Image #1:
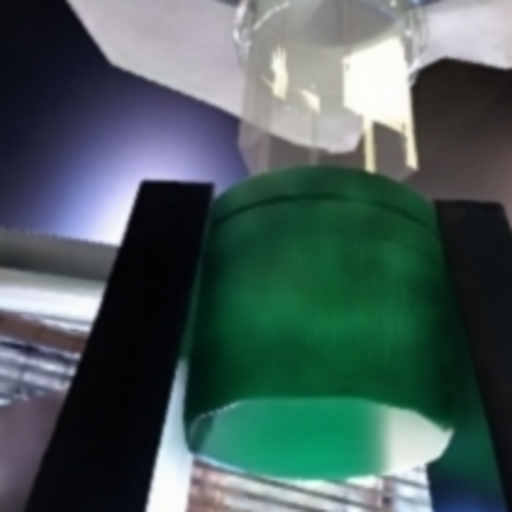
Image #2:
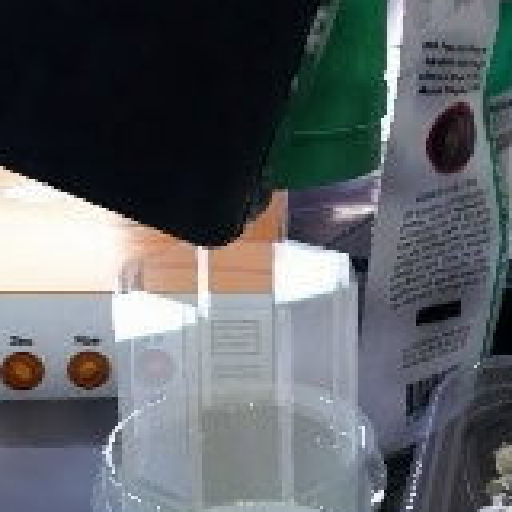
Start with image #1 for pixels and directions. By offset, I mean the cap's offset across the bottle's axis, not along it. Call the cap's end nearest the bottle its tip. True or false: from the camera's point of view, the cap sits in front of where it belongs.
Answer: False
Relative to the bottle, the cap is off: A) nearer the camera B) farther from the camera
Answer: B
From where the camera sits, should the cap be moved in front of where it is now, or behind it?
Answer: in front
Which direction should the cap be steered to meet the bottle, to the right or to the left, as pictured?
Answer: It should be steered to the right.
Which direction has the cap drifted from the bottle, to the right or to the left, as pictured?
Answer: It has drifted to the left.
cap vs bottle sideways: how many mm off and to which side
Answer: 1 mm, left
